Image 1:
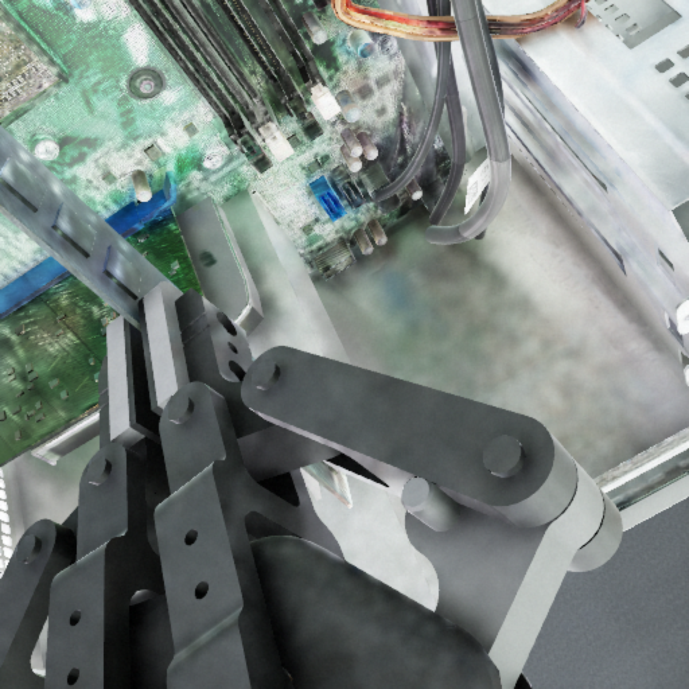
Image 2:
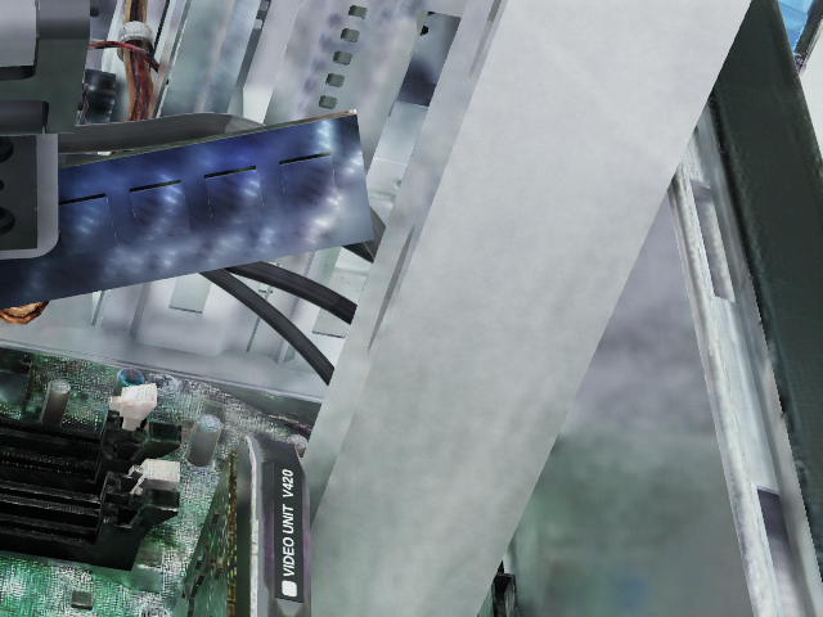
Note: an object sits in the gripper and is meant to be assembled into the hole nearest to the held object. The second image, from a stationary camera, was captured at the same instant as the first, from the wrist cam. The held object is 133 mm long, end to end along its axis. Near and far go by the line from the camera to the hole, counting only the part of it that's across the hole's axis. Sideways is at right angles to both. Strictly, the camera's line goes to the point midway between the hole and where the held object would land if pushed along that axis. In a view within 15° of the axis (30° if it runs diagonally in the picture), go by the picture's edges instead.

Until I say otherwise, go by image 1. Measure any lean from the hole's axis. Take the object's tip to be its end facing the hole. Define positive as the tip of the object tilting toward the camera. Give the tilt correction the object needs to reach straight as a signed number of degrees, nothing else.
-22.7
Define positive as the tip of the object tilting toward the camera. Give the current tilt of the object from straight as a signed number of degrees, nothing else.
22.7
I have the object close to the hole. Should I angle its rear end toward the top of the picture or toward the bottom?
Bottom
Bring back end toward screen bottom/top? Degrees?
Toward screen bottom, 3.0°
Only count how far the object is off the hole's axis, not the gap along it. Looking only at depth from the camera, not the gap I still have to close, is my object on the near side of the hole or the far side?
It's on the near side.
